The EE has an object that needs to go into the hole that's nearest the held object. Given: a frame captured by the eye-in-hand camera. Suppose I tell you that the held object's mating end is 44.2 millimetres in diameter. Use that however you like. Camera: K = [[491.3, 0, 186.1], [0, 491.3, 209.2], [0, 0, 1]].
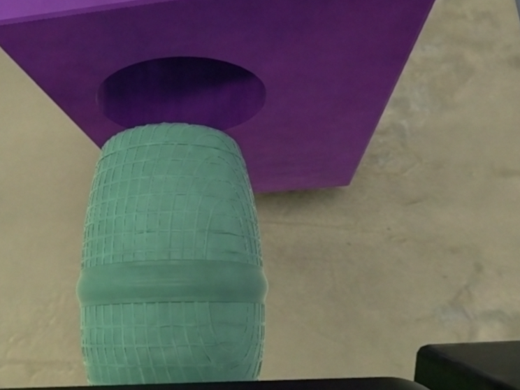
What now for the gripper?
Shift the object 3 mm right and 6 mm farther from the camera. Then slide it straight in.
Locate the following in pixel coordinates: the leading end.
(170, 144)
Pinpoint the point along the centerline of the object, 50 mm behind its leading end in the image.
(173, 340)
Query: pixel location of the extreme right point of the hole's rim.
(265, 101)
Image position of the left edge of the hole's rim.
(96, 104)
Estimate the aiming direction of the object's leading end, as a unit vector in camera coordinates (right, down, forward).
[-0.02, -0.97, 0.24]
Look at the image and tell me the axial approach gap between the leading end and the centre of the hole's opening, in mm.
15 mm
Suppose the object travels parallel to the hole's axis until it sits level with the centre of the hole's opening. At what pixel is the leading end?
(169, 92)
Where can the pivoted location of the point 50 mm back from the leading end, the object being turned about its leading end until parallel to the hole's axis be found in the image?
(174, 341)
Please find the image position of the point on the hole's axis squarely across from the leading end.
(182, 152)
